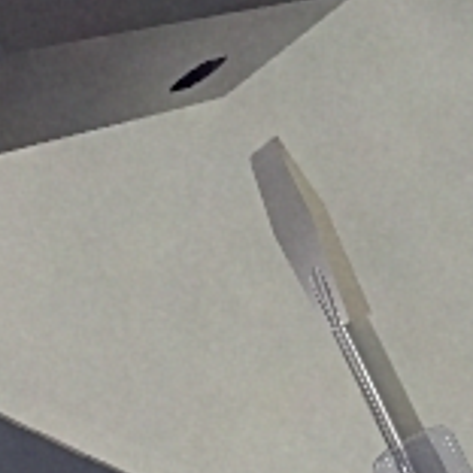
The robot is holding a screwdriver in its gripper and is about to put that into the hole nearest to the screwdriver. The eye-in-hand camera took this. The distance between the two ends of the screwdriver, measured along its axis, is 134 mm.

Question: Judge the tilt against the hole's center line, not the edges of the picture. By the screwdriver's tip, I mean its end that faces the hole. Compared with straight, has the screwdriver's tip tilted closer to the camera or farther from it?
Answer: Farther from the camera.

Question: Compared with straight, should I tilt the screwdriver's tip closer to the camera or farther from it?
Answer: Closer to the camera.

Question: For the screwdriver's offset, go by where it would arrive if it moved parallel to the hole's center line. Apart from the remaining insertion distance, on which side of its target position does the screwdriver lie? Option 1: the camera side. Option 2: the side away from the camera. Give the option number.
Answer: 2

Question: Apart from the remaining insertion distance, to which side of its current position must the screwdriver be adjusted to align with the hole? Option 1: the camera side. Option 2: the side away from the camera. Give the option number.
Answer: 1

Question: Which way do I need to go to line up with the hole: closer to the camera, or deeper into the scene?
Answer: Closer to the camera.

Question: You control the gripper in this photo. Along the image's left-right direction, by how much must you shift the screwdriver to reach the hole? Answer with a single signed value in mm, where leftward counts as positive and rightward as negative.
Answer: +2 mm
